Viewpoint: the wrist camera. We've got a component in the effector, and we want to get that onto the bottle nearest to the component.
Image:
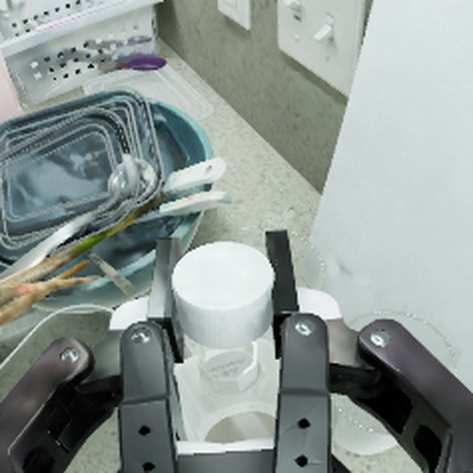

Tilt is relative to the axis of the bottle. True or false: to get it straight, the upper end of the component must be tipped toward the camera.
True

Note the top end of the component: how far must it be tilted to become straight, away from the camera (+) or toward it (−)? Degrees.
-11.8°

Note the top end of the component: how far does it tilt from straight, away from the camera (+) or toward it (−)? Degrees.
11.8°

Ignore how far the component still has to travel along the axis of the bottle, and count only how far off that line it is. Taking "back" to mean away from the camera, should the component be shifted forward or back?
back

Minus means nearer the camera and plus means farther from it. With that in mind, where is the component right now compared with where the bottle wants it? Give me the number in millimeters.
-6.3 mm

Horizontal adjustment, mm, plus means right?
-2.3 mm

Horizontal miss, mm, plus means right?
2.3 mm

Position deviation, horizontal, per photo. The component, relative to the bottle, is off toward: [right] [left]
Right
